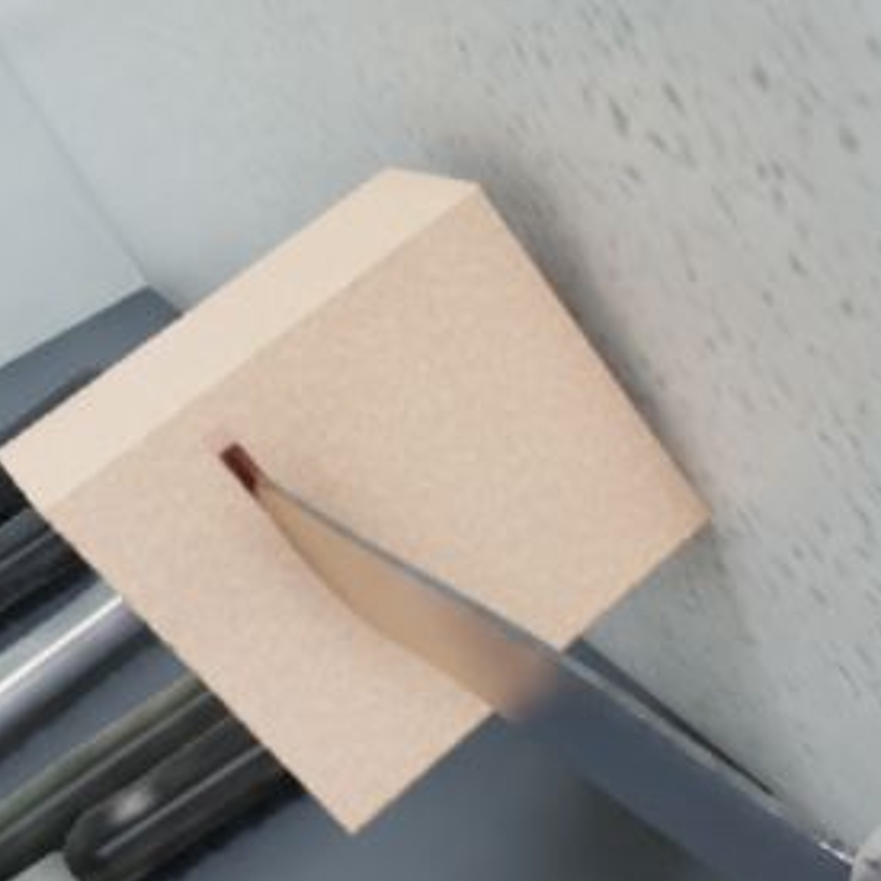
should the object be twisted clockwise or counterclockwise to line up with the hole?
counterclockwise
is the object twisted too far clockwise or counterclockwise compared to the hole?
clockwise
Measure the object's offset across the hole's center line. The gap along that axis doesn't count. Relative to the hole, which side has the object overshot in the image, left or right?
Left
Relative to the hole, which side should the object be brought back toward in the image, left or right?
Right
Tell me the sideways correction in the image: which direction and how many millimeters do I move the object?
Right, 1.0 mm
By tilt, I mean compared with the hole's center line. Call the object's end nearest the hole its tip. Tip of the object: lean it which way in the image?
Right
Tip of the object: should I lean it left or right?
Right.
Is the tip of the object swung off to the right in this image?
No.
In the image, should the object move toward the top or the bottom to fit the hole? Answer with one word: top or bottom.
top
